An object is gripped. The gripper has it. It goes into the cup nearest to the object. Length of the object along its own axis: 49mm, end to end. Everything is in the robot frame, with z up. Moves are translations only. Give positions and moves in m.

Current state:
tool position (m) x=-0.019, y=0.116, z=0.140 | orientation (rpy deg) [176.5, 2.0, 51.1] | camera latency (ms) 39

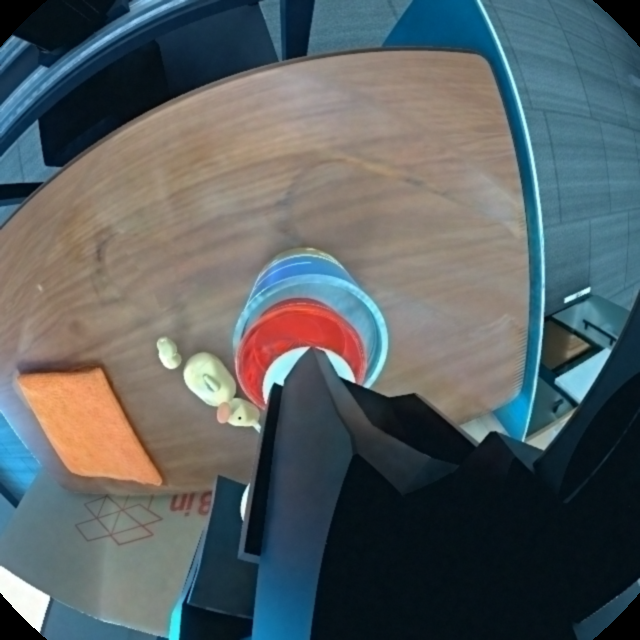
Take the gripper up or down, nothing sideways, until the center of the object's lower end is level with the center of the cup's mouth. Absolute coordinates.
x=-0.019, y=0.116, z=0.128
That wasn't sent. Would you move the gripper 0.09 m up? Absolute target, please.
x=-0.019, y=0.116, z=0.230
